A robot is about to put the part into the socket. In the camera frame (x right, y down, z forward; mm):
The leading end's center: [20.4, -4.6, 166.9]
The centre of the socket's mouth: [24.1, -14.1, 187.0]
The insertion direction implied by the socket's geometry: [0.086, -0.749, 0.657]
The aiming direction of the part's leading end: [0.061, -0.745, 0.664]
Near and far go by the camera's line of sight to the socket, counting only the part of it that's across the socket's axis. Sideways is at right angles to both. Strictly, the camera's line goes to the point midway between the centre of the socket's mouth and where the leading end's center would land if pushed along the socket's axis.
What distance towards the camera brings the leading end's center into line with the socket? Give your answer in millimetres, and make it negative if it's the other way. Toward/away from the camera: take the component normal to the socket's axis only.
-8.9

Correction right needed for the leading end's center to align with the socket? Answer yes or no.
Yes

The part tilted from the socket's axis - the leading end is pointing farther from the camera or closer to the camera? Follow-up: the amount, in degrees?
0°

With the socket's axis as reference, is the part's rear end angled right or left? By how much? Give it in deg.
Right, 1°
